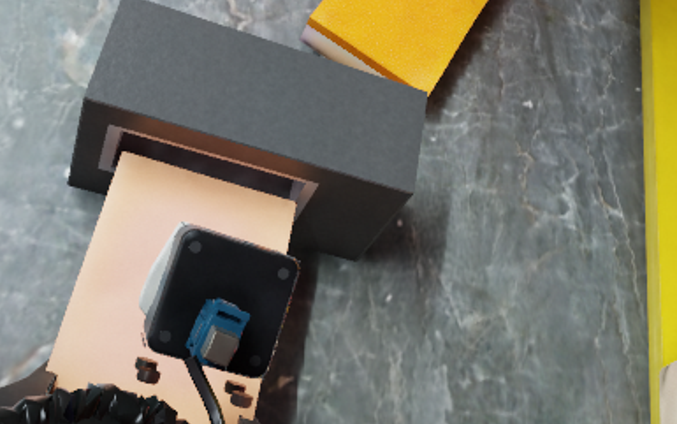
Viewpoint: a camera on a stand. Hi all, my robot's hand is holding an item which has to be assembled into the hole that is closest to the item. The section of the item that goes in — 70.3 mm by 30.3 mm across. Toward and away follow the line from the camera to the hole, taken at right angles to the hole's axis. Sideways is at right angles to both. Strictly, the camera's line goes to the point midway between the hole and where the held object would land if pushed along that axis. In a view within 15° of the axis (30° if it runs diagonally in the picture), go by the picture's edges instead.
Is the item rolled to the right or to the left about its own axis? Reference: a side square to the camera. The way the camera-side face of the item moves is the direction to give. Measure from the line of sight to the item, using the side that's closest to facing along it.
right
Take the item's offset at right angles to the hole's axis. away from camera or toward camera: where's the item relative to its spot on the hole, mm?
away from camera, 10 mm
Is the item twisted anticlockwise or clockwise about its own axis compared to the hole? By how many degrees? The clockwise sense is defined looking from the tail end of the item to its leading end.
0 deg
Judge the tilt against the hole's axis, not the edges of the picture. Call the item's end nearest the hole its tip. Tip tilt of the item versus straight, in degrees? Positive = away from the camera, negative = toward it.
+4°
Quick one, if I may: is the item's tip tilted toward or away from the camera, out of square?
Away
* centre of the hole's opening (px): (207, 176)
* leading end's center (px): (203, 194)
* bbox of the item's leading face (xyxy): [111, 150, 297, 234]
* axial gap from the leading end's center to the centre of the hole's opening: 3 mm
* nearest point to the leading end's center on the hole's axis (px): (205, 183)
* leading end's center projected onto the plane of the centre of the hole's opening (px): (205, 187)
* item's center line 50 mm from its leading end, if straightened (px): (172, 309)
